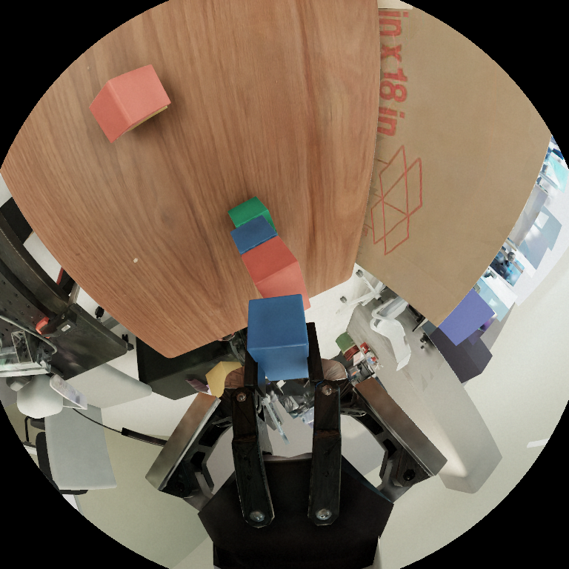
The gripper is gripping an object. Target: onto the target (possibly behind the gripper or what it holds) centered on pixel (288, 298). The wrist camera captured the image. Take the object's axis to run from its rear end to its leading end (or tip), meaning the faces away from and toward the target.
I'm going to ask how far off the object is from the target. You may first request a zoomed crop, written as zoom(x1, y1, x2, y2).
zoom(160, 220, 330, 390)
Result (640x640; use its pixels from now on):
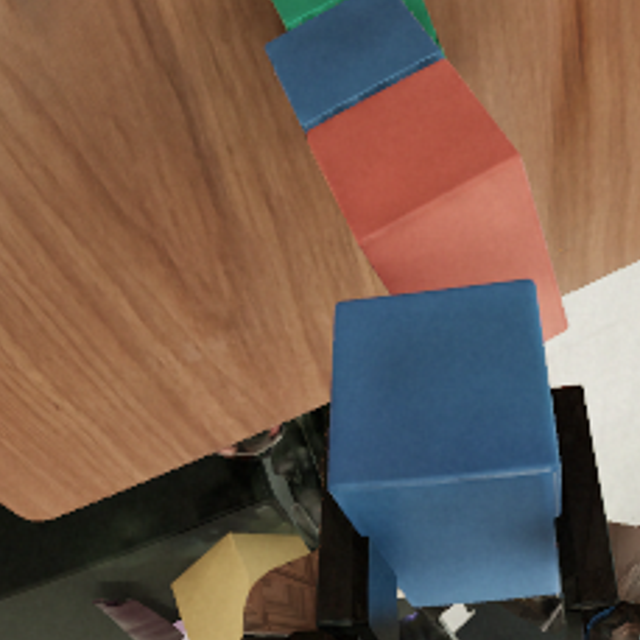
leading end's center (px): [458, 391]
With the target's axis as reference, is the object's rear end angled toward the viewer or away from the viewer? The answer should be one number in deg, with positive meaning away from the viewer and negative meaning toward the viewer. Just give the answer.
-6
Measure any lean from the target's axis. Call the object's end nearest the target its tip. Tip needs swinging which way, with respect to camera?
Toward the camera.
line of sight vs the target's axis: 58°
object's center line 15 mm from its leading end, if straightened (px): [498, 463]
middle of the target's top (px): [483, 295]
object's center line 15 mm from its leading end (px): [464, 471]
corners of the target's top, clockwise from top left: [356, 245], [524, 153], [572, 329], [454, 396]
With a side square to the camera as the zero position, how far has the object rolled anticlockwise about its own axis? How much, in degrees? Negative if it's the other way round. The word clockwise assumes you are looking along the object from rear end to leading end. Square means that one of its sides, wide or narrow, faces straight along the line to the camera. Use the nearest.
5
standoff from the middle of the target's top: 16 mm
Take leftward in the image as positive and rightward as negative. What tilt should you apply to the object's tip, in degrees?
21°
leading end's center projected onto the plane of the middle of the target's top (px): [421, 321]
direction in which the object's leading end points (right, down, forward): [-0.07, -0.76, 0.65]
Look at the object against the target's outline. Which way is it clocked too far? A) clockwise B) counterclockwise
A
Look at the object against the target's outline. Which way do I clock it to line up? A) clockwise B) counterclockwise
B
